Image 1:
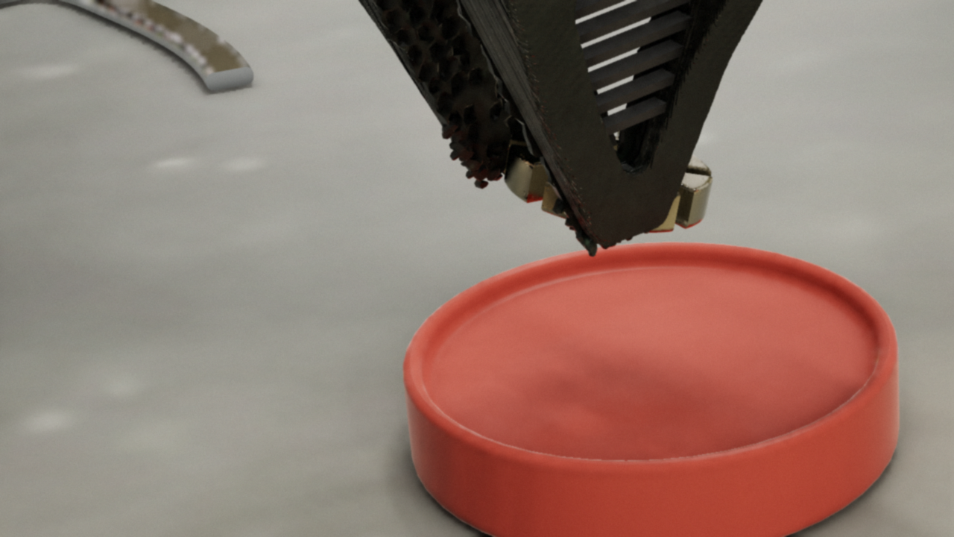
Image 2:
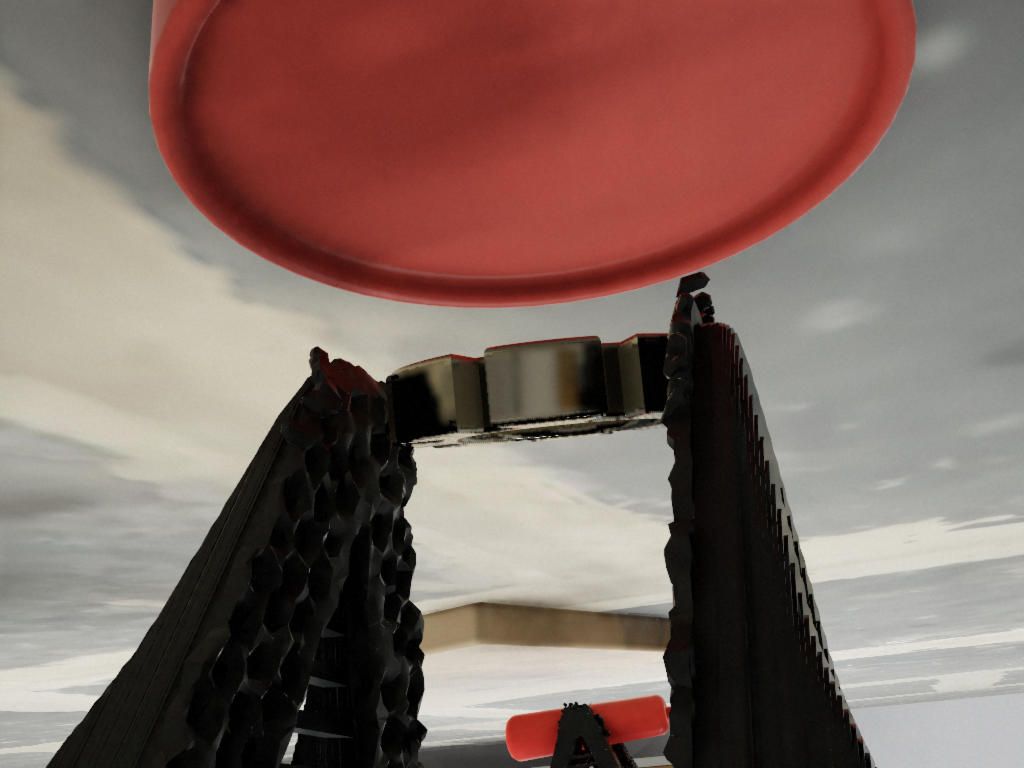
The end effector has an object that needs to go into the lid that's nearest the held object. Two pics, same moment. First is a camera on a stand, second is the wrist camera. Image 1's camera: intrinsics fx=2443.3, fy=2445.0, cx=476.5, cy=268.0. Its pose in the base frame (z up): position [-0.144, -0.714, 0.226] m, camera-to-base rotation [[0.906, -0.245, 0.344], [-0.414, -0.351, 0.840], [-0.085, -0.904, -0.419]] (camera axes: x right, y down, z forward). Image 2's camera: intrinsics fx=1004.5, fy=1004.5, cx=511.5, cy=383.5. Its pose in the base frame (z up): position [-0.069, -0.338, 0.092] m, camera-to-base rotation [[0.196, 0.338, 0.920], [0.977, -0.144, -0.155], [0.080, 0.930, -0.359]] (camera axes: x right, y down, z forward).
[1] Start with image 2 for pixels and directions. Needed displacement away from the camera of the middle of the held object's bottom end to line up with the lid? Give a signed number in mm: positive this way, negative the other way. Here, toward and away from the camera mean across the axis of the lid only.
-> 6.5
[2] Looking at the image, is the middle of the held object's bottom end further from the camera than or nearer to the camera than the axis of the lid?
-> nearer
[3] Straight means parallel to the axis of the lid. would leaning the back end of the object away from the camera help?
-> no
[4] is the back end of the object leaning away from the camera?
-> yes
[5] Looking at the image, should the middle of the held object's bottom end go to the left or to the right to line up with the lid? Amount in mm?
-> 0.1 mm right
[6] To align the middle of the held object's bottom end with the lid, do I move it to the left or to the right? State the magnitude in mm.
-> 0.1 mm right
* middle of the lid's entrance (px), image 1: (647, 343)
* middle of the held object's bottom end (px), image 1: (604, 195)
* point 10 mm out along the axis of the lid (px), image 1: (644, 294)
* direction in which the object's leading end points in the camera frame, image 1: [-0.16, 0.92, 0.35]
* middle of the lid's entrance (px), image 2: (534, 152)
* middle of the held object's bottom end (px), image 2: (555, 362)
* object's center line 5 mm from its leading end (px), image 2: (560, 408)
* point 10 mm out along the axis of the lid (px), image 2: (541, 221)
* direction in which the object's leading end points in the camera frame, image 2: [-0.09, -0.99, 0.11]
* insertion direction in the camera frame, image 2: [-0.08, -0.93, 0.36]
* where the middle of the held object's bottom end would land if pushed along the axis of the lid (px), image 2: (530, 121)
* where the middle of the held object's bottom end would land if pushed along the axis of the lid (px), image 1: (615, 350)
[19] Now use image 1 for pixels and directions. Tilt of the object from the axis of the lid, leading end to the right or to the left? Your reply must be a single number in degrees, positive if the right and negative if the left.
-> -14
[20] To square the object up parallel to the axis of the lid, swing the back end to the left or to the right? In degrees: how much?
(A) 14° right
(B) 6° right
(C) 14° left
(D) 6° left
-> C
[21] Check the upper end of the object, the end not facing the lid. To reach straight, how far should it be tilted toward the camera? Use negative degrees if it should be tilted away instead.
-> 5°
